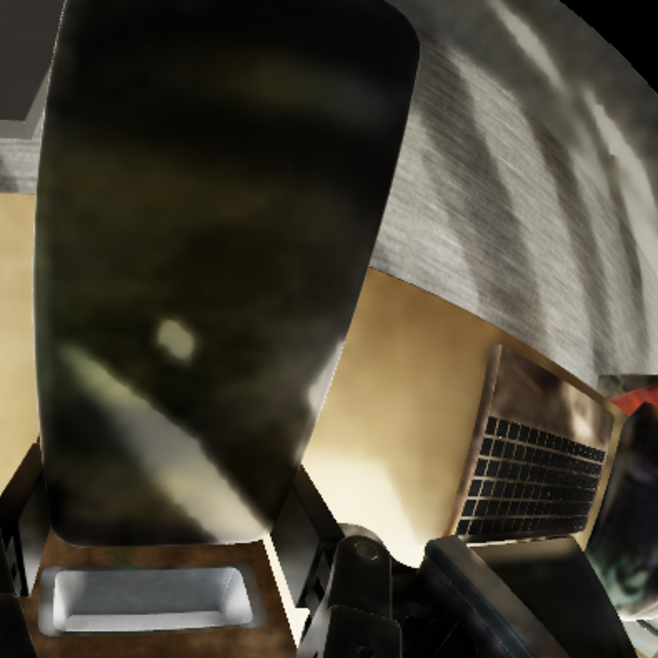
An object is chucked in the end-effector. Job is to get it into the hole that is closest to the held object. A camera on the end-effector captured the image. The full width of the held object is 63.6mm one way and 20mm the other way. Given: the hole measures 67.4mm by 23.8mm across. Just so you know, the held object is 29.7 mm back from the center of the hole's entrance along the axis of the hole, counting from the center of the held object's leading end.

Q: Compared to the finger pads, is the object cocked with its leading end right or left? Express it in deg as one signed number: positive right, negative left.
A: 0
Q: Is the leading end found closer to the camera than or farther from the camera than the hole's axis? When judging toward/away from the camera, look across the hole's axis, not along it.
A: farther
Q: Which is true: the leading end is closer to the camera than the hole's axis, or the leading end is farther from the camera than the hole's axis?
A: farther
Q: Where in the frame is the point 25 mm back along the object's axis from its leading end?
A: (169, 460)
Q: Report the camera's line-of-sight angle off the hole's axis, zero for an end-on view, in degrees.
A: 31
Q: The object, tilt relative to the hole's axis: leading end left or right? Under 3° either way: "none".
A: none
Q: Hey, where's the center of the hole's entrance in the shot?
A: (152, 598)
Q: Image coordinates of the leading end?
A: (161, 523)
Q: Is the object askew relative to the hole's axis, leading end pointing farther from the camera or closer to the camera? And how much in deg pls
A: 1° farther
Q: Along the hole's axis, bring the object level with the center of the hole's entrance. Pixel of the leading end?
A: (154, 578)
